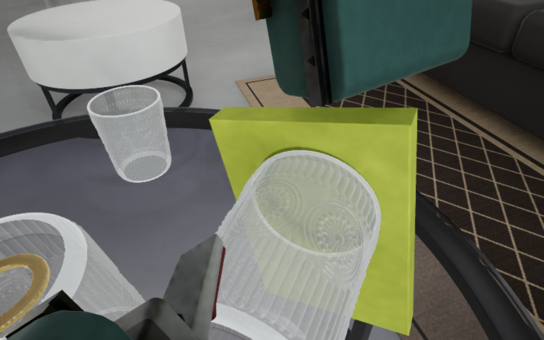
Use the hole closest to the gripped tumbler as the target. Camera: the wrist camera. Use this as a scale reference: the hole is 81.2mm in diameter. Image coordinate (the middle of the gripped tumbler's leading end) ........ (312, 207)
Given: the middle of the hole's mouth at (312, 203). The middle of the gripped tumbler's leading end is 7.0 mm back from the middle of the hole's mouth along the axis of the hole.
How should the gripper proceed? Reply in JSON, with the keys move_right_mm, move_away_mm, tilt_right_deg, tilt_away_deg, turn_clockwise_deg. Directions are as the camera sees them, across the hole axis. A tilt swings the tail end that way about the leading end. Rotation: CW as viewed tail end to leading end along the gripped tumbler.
{"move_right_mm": -0.6, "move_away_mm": 4.7, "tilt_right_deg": -3, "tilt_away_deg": 4, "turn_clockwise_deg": 0}
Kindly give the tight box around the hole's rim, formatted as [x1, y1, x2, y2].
[255, 147, 380, 251]
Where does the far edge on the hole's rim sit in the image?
(292, 238)
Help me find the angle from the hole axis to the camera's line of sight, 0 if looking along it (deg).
47°
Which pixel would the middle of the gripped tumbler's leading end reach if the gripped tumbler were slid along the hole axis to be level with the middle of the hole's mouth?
(316, 199)
